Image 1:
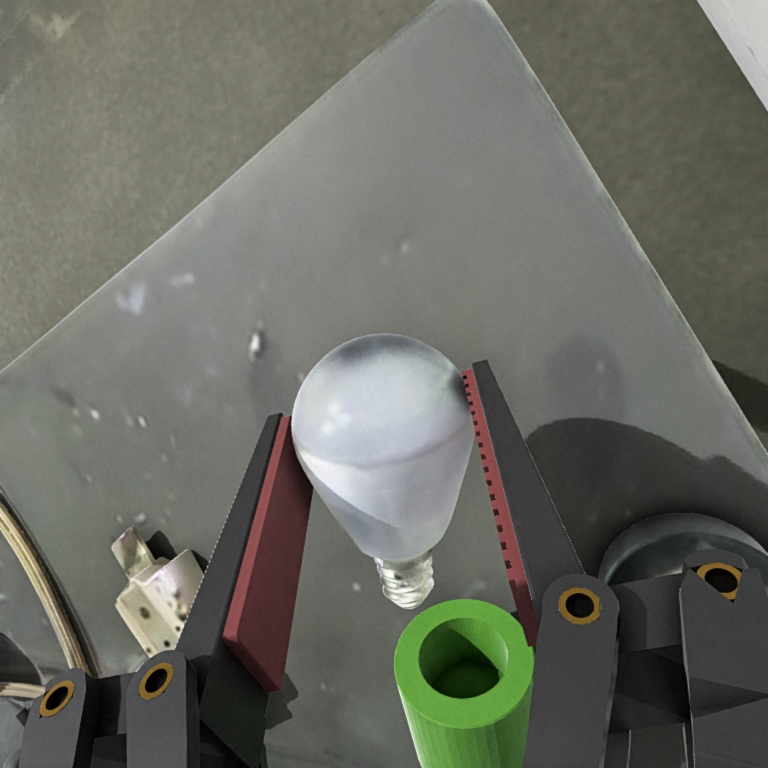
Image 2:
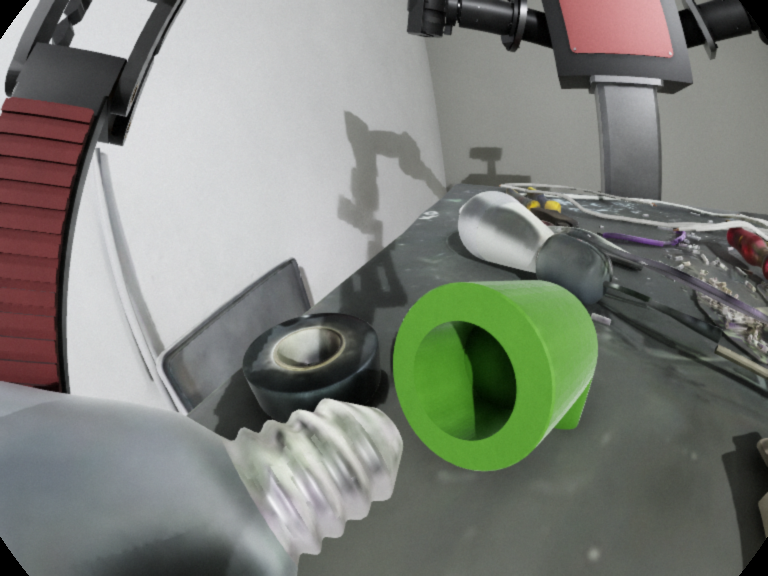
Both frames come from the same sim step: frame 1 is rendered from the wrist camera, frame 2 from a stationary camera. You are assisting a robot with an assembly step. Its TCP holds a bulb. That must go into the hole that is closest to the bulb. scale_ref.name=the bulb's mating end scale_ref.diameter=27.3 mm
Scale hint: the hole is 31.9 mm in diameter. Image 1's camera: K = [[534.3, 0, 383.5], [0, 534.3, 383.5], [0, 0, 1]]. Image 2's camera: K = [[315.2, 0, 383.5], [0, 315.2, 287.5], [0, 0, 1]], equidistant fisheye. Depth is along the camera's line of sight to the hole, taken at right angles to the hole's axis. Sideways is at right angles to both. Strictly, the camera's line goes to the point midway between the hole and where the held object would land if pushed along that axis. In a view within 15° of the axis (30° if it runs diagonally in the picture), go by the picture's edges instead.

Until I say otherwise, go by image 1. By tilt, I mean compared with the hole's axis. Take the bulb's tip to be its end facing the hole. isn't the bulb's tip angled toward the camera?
yes
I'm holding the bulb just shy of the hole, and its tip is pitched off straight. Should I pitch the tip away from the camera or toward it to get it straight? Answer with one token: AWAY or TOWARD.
AWAY
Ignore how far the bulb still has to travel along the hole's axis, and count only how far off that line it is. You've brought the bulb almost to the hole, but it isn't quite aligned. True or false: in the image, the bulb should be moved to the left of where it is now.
False
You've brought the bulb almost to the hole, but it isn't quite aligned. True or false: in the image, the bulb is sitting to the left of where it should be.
True
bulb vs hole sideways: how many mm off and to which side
13 mm, left
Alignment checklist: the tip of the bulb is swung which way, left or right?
left
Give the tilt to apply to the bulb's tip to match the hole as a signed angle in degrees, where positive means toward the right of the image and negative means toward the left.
+3.3°
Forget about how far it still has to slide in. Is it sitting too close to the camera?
Yes
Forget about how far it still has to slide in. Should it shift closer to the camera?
No
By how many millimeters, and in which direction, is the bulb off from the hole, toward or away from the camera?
4 mm toward the camera
